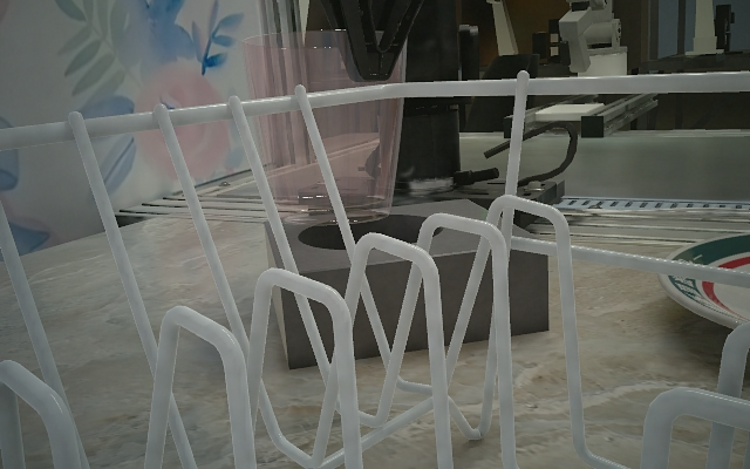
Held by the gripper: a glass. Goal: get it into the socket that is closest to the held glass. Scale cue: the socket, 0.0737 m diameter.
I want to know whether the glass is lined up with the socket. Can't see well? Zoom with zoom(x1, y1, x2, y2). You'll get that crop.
zoom(60, 0, 460, 400)
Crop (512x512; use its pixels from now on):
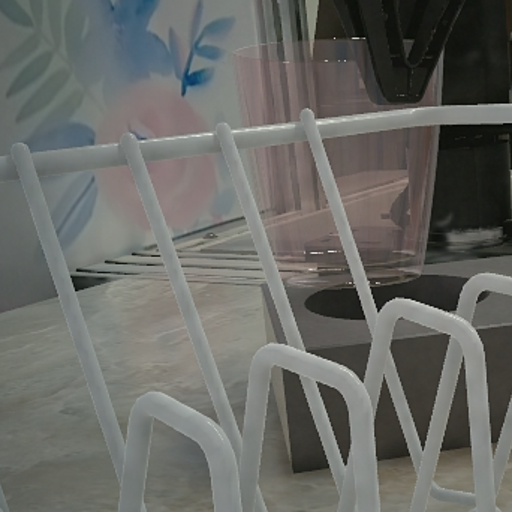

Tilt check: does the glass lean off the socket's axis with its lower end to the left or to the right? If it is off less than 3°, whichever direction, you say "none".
none

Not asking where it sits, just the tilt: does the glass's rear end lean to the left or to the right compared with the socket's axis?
right

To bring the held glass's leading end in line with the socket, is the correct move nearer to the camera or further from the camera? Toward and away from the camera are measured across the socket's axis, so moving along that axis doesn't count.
nearer

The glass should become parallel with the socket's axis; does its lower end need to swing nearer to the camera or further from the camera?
further

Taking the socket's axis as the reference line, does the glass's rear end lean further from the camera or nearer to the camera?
further

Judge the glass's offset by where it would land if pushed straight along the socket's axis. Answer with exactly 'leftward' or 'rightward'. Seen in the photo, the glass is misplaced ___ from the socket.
leftward

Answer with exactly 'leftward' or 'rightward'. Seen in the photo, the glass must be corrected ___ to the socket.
rightward
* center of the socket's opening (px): [397, 295]
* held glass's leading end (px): [348, 278]
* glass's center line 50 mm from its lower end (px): [342, 155]
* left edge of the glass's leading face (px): [274, 281]
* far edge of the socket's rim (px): [393, 275]
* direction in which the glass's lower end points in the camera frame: [0.04, 0.99, 0.16]
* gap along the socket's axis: 4.5 mm
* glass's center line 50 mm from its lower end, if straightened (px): [337, 156]
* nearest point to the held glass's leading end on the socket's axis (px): [396, 284]
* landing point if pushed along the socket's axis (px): [349, 289]
